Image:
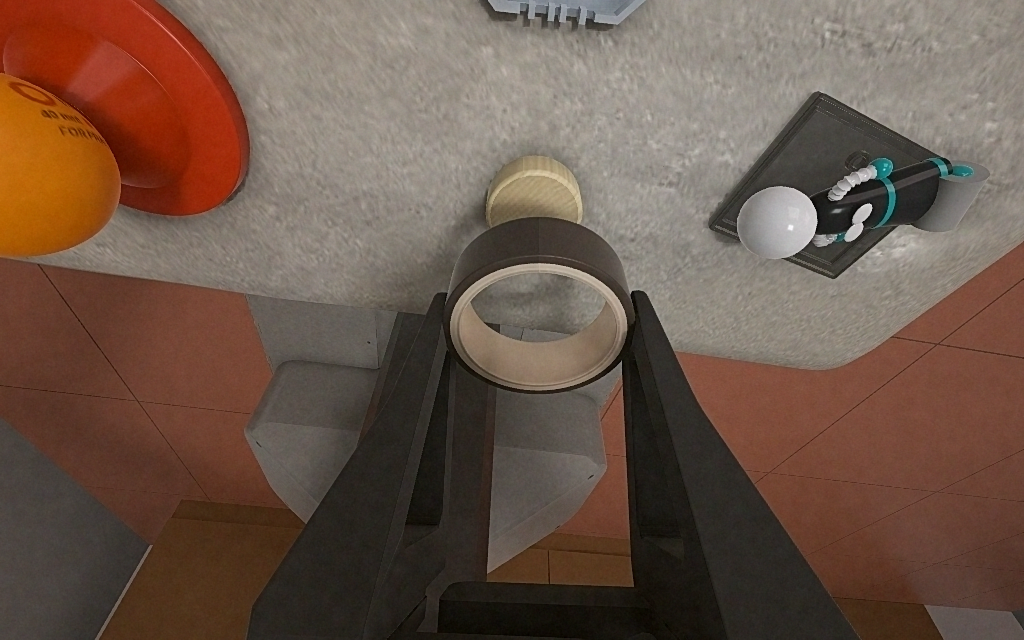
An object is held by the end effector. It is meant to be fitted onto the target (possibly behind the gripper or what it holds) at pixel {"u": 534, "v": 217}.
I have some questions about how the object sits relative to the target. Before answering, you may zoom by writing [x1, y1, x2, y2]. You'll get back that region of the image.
[380, 130, 660, 410]
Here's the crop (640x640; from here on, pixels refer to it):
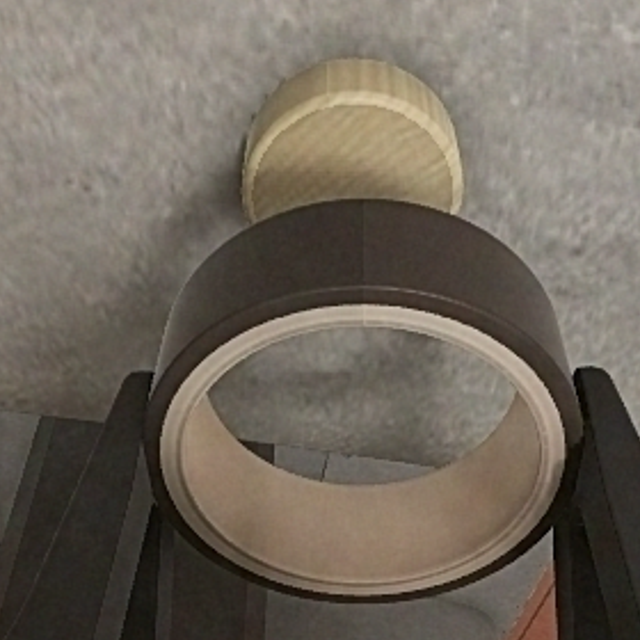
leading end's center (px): (359, 373)
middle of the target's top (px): (352, 199)
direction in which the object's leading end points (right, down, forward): [0.04, -0.68, 0.73]
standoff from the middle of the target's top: 33.6 mm
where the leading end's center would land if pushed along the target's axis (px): (354, 225)
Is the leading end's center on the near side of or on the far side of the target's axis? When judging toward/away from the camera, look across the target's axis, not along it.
far side
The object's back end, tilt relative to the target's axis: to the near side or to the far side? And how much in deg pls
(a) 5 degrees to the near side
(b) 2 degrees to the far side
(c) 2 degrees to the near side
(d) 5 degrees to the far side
c
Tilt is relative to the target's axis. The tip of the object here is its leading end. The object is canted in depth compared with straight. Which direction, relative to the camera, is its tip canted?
Away from the camera
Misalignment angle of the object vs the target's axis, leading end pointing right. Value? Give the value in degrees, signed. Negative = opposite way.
1
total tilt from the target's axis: 2 degrees
